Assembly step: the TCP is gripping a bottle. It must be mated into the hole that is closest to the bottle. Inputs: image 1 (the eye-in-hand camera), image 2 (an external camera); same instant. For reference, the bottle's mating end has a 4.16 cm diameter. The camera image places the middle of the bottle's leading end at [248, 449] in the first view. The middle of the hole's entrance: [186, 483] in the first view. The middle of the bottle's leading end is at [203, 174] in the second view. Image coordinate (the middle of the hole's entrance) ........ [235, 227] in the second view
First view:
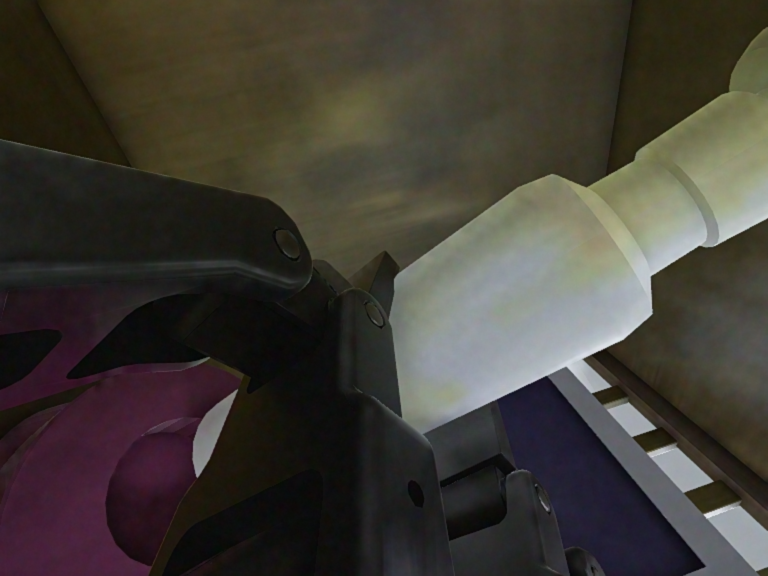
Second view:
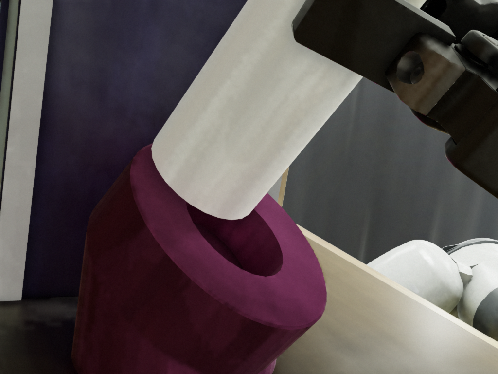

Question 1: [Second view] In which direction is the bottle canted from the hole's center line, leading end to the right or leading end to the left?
right
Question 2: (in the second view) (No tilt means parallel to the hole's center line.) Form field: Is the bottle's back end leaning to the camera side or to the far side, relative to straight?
The back end leans 5° to the camera side.
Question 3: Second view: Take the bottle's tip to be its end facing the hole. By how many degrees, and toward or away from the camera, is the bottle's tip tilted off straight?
5 degrees, away from the camera.
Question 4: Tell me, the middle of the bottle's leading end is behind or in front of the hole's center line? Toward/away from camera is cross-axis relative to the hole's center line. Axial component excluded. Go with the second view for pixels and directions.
behind
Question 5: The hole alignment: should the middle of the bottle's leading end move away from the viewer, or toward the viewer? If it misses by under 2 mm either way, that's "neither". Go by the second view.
neither
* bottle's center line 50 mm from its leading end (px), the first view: [344, 394]
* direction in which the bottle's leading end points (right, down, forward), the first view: [-0.76, 0.53, 0.38]
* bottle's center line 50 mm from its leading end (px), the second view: [287, 62]
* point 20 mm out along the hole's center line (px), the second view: [271, 188]
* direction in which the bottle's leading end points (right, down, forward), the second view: [-0.55, 0.68, 0.47]
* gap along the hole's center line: 6.3 mm
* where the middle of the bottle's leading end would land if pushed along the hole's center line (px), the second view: [192, 187]
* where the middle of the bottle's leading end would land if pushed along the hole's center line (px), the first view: [238, 453]
